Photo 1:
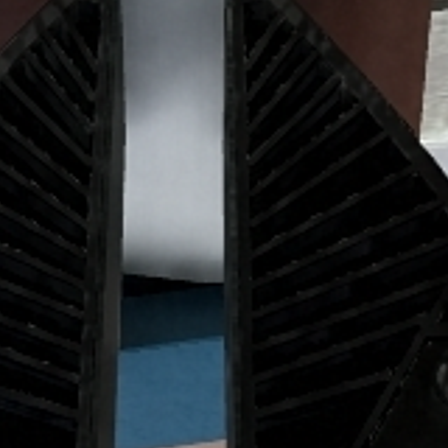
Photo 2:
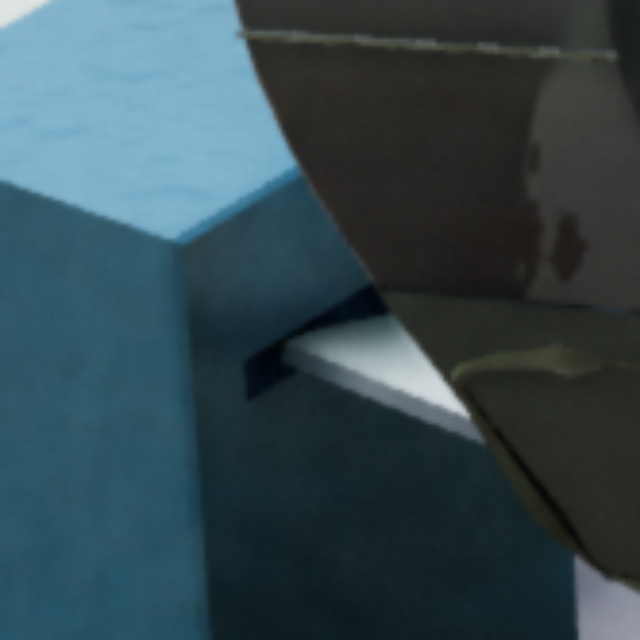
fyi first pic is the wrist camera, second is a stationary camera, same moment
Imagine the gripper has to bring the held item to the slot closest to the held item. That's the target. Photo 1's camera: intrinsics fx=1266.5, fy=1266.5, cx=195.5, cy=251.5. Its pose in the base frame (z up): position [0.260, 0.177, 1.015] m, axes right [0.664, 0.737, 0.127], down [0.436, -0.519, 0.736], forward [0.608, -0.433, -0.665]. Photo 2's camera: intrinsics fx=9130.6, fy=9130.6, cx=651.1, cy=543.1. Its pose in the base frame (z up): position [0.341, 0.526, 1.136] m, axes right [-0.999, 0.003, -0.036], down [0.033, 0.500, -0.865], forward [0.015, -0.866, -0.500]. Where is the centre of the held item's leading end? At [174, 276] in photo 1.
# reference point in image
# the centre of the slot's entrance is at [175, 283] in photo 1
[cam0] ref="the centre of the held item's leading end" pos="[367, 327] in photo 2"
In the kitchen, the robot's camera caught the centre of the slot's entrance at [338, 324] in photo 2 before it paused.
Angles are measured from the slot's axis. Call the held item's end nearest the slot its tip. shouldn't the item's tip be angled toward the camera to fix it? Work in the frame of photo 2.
yes
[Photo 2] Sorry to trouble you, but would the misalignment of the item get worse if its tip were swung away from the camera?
Yes
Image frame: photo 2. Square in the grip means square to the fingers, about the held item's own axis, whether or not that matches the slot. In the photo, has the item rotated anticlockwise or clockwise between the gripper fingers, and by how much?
It has rotated 6° clockwise between the fingers.
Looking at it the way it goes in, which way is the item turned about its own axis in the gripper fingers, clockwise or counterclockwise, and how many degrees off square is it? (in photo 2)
6° clockwise
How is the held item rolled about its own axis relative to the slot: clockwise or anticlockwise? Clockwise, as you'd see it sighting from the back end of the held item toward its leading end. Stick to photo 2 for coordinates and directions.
Clockwise
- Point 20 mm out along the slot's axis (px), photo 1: [163, 180]
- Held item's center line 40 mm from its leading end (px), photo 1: [173, 44]
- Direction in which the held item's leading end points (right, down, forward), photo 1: [-0.01, 0.66, 0.75]
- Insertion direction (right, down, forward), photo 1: [0.06, 0.66, 0.75]
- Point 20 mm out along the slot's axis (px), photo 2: [632, 428]
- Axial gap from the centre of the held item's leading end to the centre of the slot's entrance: 2 mm
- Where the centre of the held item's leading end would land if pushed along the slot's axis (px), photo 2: [338, 317]
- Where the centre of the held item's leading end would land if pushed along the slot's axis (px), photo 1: [175, 286]
